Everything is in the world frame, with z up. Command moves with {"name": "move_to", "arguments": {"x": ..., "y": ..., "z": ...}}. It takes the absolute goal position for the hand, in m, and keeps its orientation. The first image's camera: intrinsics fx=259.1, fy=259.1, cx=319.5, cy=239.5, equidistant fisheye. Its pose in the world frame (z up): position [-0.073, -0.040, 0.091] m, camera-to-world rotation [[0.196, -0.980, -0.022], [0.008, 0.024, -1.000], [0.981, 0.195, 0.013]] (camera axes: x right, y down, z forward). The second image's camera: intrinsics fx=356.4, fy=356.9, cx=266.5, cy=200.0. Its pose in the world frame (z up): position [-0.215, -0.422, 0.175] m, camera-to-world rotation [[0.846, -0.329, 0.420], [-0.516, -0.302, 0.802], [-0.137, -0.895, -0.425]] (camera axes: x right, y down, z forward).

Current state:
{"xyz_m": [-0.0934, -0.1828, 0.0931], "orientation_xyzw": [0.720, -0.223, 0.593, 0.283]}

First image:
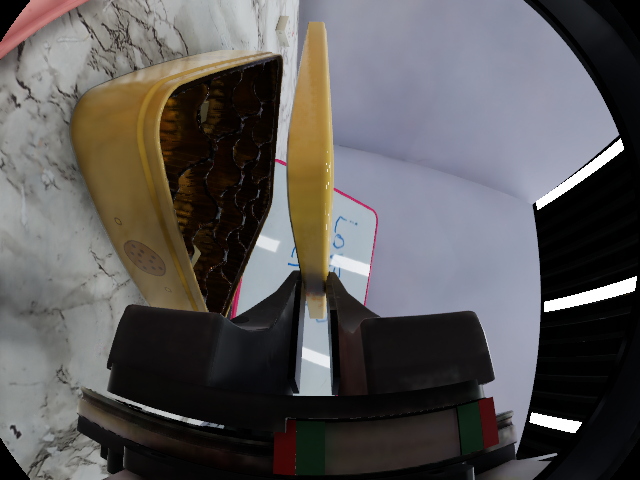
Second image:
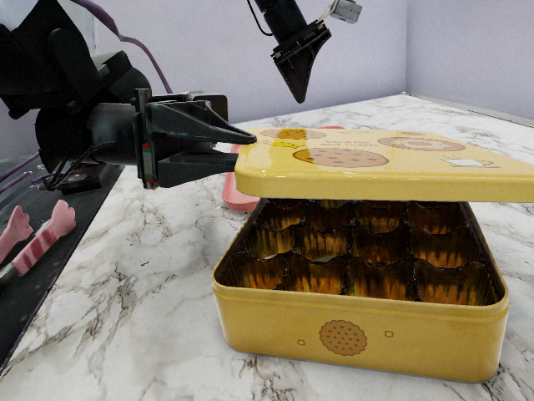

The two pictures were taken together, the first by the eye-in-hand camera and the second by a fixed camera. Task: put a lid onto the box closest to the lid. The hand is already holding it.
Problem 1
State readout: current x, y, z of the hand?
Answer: [-0.0934, -0.1828, 0.0931]

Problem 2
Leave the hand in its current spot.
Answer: {"name": "move_to", "arguments": {"x": -0.0934, "y": -0.1828, "z": 0.0931}}

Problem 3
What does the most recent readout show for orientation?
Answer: [0.720, -0.223, 0.593, 0.283]
